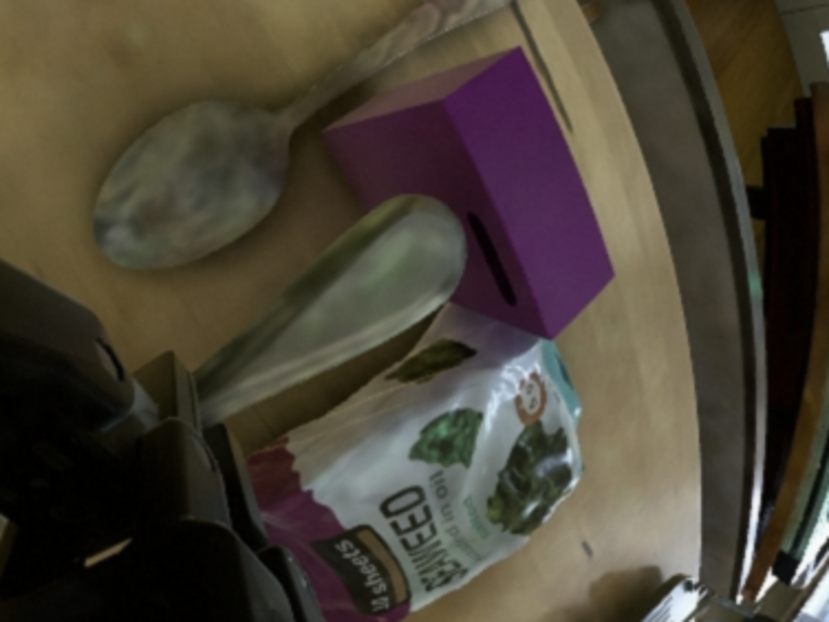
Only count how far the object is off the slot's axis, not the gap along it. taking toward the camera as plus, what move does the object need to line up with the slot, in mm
-11 mm
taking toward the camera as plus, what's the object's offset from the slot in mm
+11 mm
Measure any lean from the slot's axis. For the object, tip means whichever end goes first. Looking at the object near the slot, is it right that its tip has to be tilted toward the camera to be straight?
No
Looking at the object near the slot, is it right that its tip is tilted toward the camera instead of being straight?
Yes
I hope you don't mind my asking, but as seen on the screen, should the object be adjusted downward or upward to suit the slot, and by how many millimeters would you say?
Downward, 12 mm
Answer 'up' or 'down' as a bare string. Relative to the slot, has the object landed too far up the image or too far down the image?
up
